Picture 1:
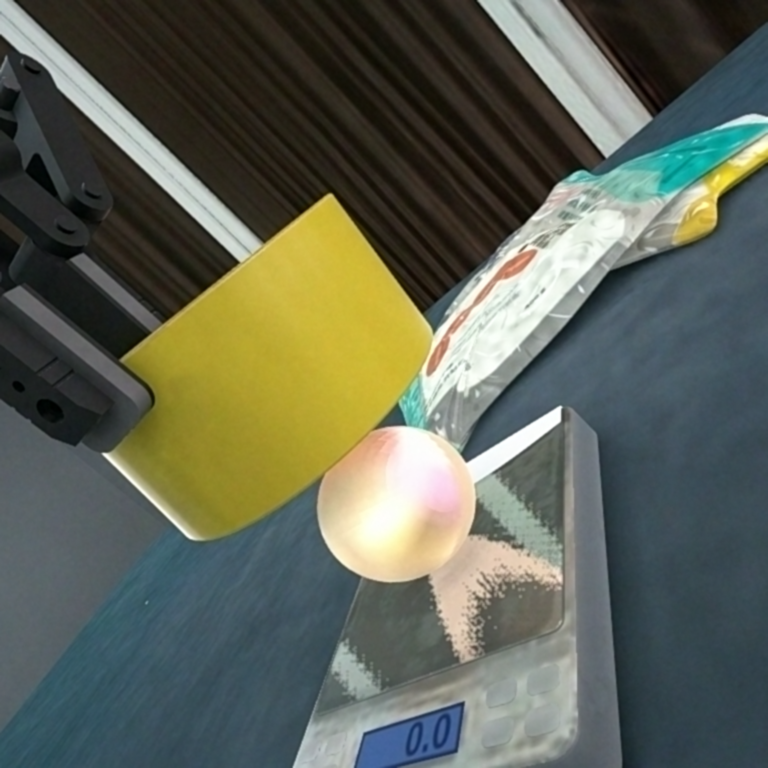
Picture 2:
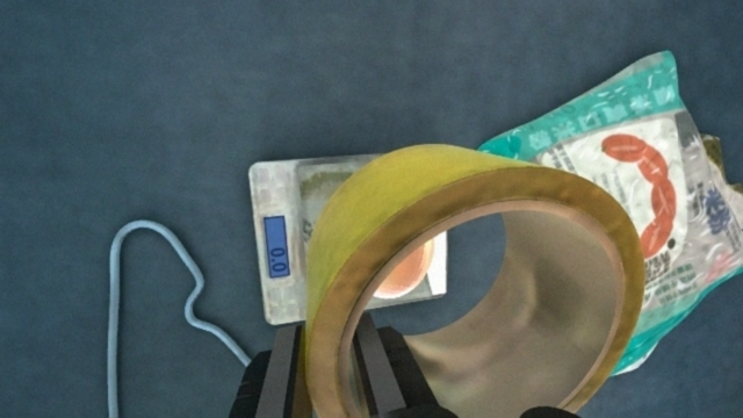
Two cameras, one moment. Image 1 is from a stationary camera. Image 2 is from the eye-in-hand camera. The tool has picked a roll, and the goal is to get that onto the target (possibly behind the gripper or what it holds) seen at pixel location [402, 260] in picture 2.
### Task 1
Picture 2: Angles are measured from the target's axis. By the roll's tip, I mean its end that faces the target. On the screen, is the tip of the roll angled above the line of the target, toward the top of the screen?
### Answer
Yes
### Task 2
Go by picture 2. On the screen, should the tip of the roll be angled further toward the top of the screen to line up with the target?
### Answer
No
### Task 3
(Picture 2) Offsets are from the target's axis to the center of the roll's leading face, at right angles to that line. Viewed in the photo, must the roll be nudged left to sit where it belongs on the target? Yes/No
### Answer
Yes
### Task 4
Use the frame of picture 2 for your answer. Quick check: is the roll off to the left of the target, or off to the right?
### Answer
It's off to the right.
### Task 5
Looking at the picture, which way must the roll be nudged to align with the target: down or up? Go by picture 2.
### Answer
Down
